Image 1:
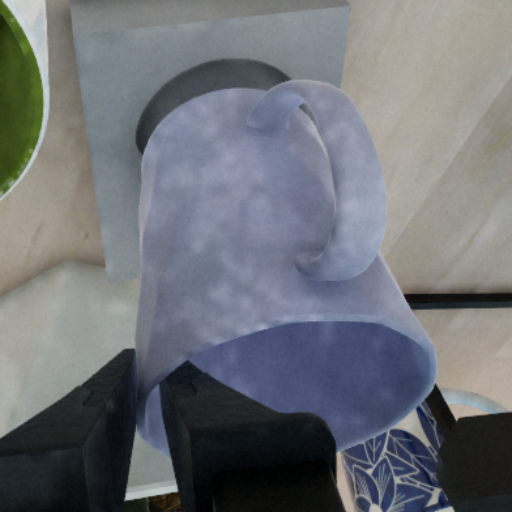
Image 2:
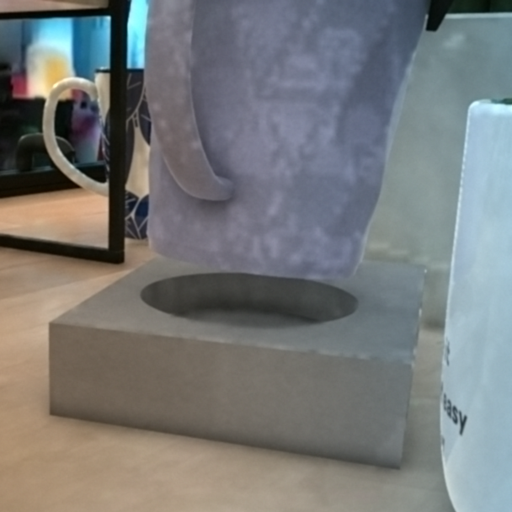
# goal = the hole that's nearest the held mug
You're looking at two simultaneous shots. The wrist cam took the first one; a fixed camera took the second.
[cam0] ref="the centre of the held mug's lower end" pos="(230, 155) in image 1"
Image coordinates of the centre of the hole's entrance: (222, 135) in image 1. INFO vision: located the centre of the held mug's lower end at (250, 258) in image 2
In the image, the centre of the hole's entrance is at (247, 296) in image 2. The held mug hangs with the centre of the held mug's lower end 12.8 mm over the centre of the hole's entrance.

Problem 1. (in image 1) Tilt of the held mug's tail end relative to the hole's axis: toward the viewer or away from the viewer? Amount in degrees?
4° away
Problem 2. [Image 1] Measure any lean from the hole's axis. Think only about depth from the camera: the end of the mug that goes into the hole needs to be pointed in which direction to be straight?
Away from the camera
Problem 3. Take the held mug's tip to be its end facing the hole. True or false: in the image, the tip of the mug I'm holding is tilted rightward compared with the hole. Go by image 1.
True
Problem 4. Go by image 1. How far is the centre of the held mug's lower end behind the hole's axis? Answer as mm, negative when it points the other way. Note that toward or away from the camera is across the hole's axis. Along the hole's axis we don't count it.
+0.8
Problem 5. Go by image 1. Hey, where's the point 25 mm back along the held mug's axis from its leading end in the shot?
(241, 202)
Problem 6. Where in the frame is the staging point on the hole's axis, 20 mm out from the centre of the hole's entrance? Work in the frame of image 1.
(234, 165)
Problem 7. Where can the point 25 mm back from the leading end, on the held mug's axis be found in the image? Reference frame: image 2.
(261, 183)
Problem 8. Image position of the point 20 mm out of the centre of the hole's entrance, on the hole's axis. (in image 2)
(250, 237)
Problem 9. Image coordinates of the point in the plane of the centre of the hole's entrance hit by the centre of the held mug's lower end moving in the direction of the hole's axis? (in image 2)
(248, 295)
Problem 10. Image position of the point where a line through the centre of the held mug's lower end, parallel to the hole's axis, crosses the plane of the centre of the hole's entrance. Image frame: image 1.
(222, 136)
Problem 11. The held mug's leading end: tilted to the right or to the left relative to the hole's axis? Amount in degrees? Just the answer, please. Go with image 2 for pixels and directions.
5° left
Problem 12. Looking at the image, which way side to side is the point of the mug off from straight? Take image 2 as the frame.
Left
